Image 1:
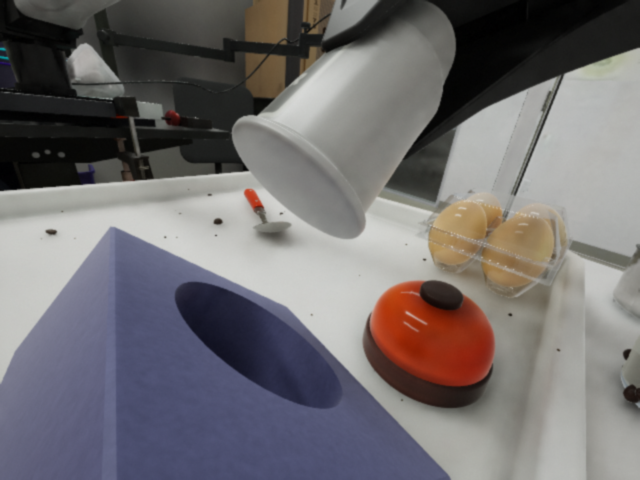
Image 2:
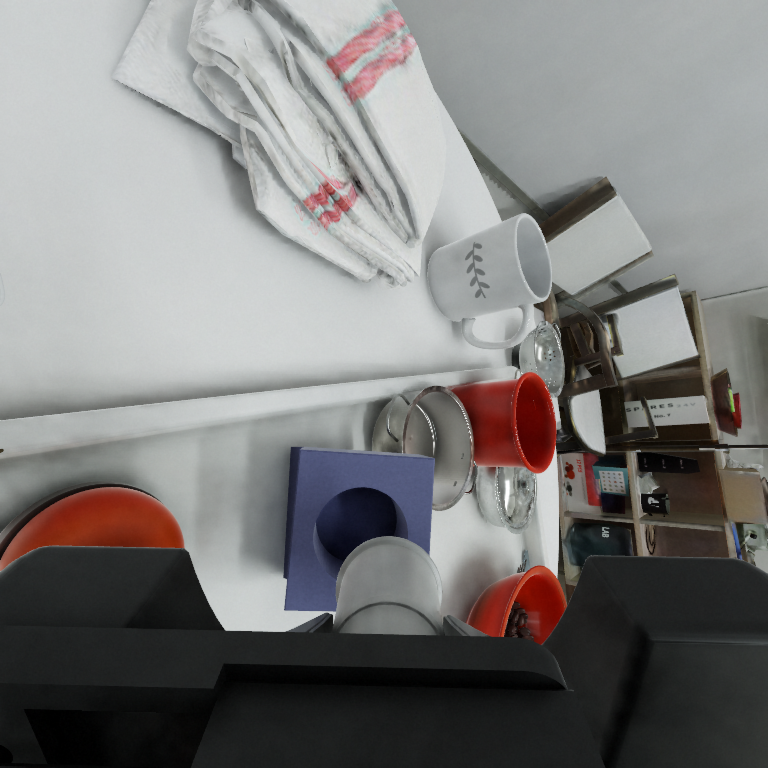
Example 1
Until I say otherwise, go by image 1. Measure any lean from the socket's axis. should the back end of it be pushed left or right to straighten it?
left

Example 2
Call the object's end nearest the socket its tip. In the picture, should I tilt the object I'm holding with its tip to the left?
No

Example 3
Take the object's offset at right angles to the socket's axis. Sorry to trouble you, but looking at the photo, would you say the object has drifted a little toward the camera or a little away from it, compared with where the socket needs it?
away

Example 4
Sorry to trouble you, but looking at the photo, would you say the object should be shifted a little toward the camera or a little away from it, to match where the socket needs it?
toward

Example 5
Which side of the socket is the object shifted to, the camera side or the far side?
The far side, 4.4 mm.

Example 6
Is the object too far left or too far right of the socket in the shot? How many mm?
Left, 16.1 mm

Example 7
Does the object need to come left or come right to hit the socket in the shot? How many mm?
Right, 16.1 mm

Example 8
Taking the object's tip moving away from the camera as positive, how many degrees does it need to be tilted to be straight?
9°

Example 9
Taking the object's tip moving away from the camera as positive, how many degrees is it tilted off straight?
-9°
